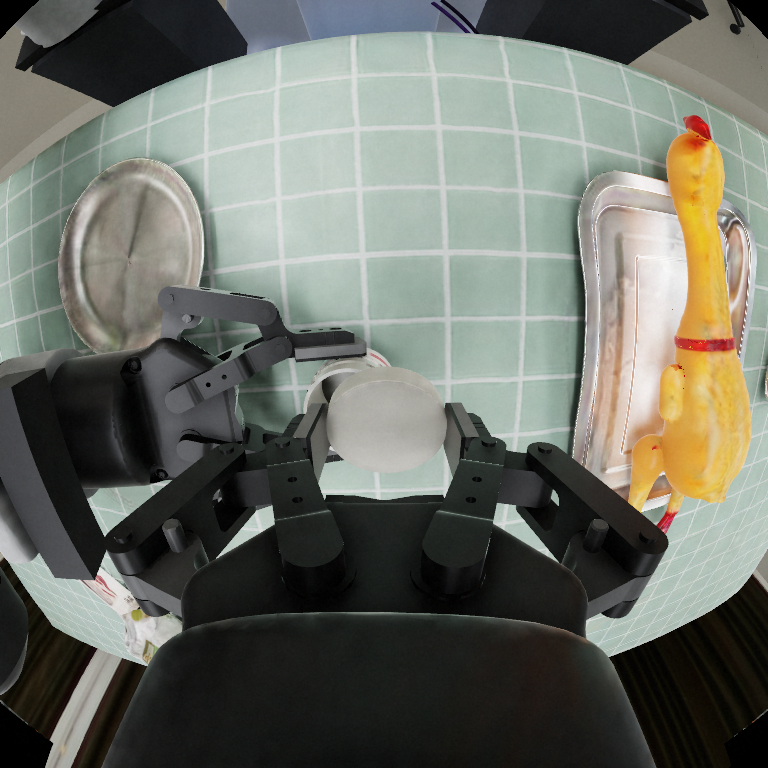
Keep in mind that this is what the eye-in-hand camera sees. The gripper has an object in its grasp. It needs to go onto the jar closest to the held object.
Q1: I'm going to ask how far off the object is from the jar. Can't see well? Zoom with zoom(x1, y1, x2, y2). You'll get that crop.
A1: zoom(210, 290, 490, 570)
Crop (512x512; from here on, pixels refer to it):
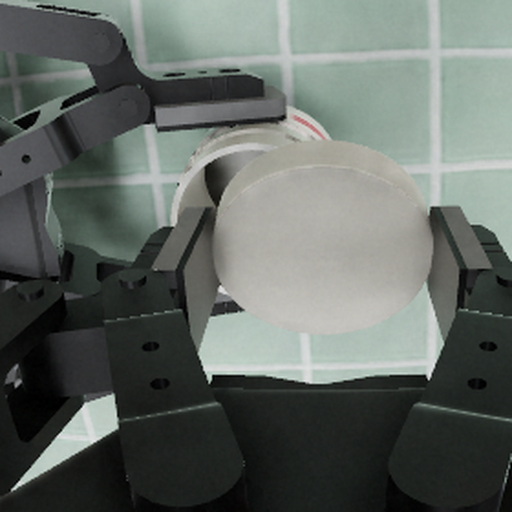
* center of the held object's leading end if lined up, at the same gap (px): [251, 241]
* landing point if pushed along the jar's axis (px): [322, 215]

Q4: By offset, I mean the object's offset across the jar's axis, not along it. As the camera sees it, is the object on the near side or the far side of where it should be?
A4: the near side

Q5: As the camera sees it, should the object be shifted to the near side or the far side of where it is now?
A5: the far side
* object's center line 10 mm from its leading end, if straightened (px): [322, 247]
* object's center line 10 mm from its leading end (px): [322, 256]
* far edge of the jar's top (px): [247, 300]
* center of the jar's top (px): [255, 226]
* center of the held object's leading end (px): [322, 230]

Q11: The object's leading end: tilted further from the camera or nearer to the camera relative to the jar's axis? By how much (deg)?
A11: nearer, 15°

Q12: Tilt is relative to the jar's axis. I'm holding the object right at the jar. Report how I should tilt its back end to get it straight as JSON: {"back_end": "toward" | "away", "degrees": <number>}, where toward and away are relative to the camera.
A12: {"back_end": "toward", "degrees": 15}
